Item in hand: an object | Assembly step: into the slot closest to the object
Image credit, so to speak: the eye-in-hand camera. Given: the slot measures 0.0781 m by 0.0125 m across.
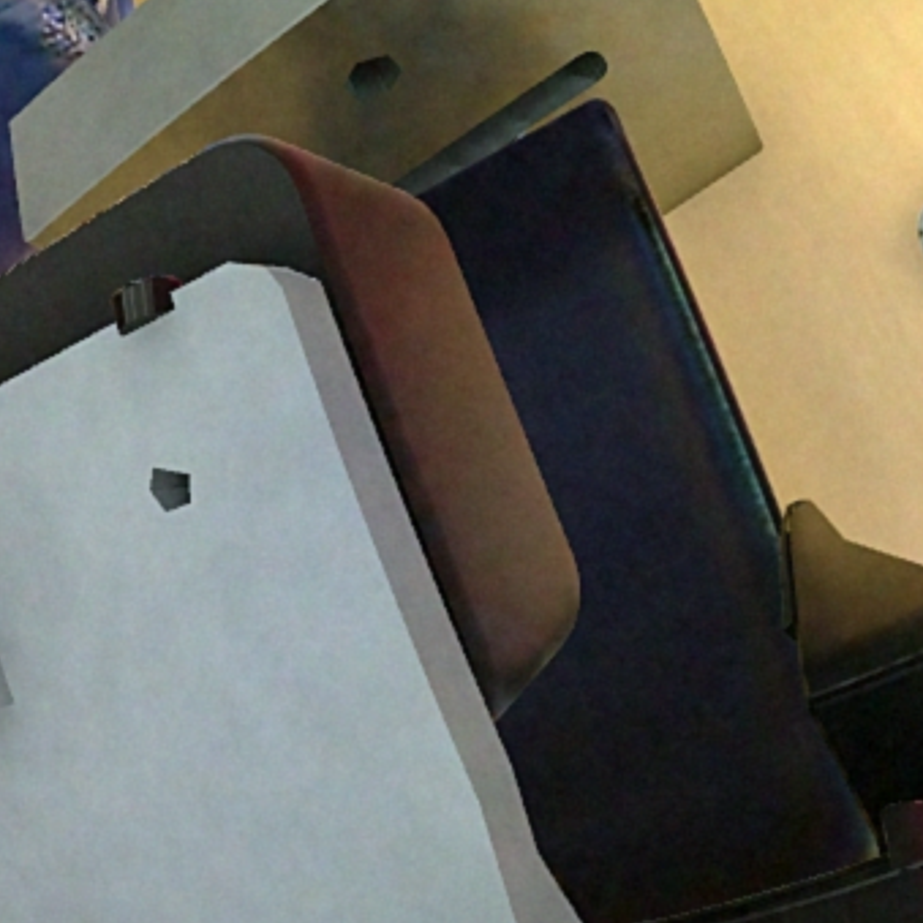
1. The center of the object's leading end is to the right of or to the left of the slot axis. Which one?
left
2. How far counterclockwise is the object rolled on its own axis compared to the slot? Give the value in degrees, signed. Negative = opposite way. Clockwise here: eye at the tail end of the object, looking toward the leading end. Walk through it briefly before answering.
Across its leading end, its midline runs from [331, 250] to [605, 100]
Matched to the slot, that would run from [331, 251] to [605, 99]
So it's rolled about 0°
So: 0
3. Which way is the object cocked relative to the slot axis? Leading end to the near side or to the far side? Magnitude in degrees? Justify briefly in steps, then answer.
If it were straight, the object would be seen about 56° from end-on
It's seen about 48° from end-on
Its tail end leans 56 - 48 = 8° to the near side, so its leading end points to the far side
So: far side, 8°
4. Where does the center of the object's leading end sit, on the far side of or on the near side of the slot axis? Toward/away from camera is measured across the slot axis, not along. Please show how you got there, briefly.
Leading end at [462, 178], slot at [460, 156]
Gap along the axis ≈ 4.2 mm
Pushed straight in, it lands at [455, 164]
Its miss has a component of 4.9 px to the far side
Scale that way ≈ 2.51 px/mm
Offset = 4.9 / 2.51 = 2.0 mm
So: far side
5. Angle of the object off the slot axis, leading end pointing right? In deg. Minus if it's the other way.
9
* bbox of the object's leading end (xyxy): [321, 89, 612, 258]
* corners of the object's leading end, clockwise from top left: [321, 242], [598, 89], [612, 110], [341, 258]
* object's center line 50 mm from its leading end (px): [512, 363]
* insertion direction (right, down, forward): [-0.39, -0.76, 0.52]
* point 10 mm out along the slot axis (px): [478, 189]
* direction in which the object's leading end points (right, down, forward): [-0.21, -0.74, 0.64]
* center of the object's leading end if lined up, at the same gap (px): [468, 169]
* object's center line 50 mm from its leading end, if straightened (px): [556, 363]
